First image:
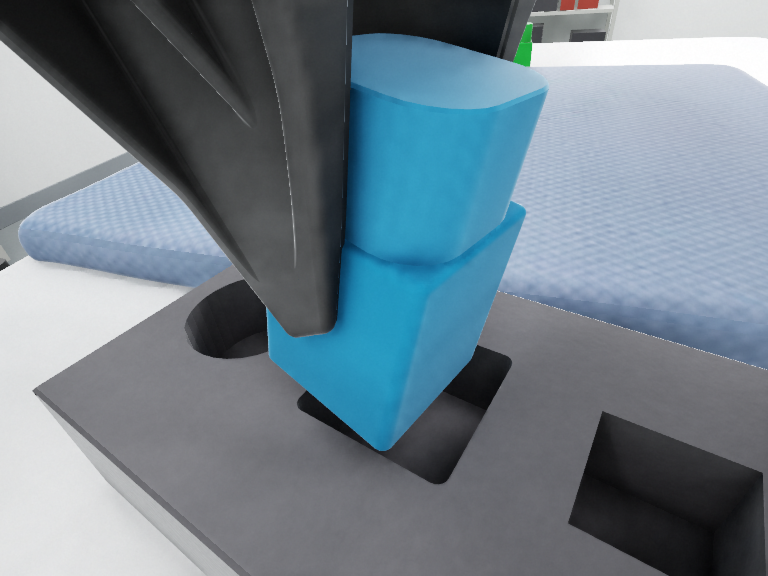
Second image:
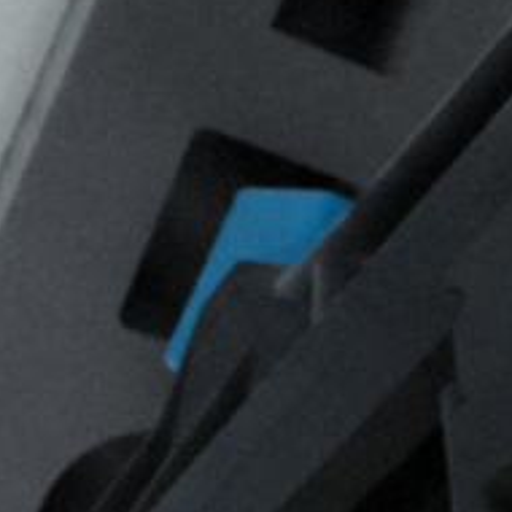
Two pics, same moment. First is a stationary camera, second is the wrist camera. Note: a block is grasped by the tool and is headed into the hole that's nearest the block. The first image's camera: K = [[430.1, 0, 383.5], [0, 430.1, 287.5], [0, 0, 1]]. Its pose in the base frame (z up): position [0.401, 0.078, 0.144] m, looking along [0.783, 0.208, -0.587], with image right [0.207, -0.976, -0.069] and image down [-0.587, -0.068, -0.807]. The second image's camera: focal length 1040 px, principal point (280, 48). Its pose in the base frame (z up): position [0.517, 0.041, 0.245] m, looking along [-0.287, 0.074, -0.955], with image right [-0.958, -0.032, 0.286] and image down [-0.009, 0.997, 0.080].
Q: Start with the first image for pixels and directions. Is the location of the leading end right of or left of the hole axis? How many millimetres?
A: left, 7.0 mm
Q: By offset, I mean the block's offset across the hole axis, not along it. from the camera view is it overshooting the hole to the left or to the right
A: to the left
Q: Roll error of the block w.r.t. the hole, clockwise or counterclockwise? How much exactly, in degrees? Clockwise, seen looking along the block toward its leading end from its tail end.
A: clockwise, 6°
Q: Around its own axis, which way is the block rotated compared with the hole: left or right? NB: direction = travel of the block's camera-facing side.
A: left
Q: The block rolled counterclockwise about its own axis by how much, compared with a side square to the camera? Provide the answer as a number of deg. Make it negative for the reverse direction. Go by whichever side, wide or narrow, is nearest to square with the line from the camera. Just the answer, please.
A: -33
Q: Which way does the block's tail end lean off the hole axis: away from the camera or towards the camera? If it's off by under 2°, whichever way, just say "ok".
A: towards
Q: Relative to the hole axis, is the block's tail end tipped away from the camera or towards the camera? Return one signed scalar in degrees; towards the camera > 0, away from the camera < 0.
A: +6
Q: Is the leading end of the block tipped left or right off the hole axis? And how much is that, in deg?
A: left, 11°
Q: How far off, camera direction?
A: 1.3 mm too close to the camera.
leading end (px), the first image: (373, 355)
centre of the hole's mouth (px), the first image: (407, 381)
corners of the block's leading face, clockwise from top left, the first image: (264, 355), (367, 285), (475, 355), (383, 457)
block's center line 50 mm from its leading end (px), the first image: (412, 127)
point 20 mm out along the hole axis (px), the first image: (403, 315)
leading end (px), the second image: (284, 310)
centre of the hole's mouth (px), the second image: (252, 257)
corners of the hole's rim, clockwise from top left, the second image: (197, 123), (381, 195), (304, 385), (114, 324)
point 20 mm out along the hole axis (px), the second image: (284, 291)
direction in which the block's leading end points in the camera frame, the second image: [-0.33, 0.13, 0.93]
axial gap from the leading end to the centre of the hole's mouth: 10.5 mm
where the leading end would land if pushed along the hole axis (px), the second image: (267, 291)
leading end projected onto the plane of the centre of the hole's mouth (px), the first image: (377, 388)
